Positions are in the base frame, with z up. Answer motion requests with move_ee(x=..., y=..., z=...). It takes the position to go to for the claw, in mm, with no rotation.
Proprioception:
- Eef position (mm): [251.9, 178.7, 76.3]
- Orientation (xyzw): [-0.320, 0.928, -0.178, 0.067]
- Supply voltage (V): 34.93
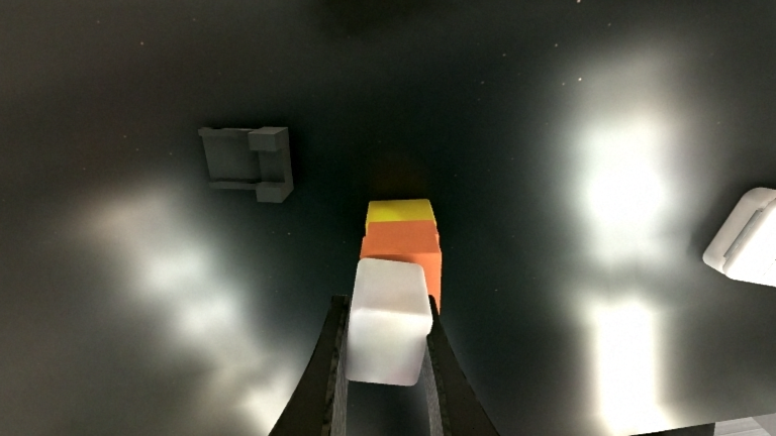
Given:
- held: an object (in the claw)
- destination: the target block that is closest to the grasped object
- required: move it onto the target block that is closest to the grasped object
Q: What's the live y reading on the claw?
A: 178.7 mm
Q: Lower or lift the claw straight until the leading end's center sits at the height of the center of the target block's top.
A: move_ee(x=251.9, y=178.7, z=73.9)
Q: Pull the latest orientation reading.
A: [-0.320, 0.928, -0.178, 0.067]
